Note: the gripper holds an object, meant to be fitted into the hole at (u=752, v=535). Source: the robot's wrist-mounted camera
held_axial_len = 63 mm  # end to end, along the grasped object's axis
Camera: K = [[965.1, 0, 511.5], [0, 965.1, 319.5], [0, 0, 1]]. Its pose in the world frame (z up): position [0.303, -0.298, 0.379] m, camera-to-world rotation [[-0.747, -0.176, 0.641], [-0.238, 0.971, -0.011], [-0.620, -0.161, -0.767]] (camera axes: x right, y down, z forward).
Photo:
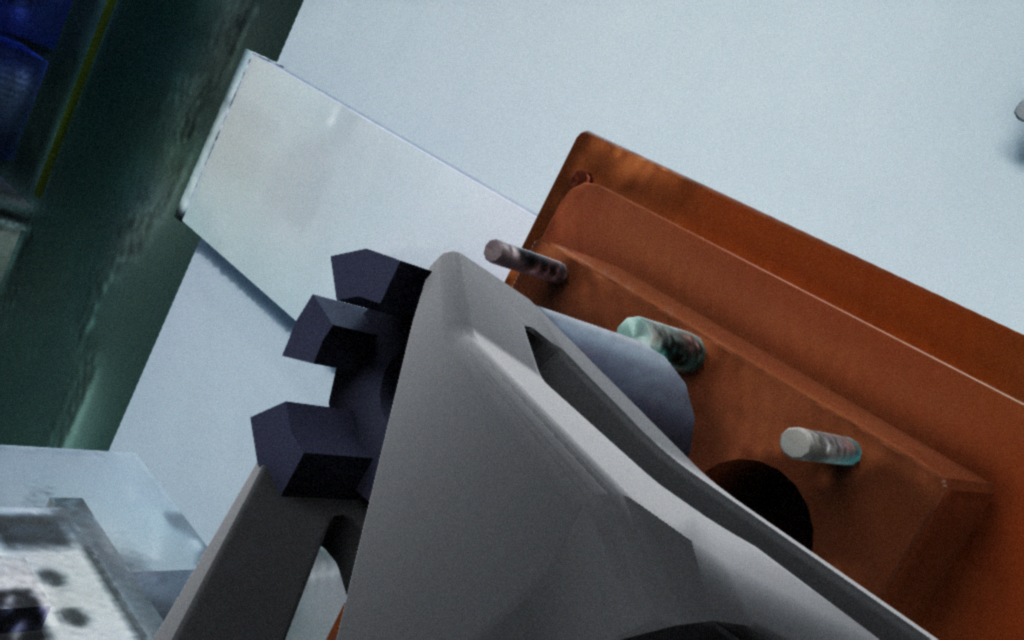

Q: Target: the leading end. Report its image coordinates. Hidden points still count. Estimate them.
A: [613, 428]

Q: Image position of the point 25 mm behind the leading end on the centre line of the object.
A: [529, 415]

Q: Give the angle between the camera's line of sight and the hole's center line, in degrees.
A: 25 degrees

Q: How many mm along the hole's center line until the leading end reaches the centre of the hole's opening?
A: 57 mm

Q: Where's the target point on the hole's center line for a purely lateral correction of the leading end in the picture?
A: [598, 538]

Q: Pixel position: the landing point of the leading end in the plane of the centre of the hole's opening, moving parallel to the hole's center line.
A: [762, 449]

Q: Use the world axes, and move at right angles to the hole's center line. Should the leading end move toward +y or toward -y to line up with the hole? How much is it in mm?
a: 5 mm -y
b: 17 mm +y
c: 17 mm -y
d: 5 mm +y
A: b

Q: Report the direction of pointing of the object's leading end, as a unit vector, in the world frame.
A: [0.09, 0.02, -1.00]

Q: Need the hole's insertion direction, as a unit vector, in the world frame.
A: [0.00, 0.00, -1.00]

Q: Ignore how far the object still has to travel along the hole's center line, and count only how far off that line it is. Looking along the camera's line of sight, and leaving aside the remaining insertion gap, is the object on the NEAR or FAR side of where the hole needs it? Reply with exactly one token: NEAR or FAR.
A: NEAR

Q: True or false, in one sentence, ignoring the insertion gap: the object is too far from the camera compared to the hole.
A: False, it is not too far from the camera.

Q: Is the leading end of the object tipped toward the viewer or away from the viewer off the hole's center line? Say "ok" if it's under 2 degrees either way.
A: Away

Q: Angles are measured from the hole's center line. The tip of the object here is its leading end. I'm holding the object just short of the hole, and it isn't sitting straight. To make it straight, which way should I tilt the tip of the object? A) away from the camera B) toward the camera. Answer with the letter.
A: B

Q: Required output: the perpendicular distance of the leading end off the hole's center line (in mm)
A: 18 mm
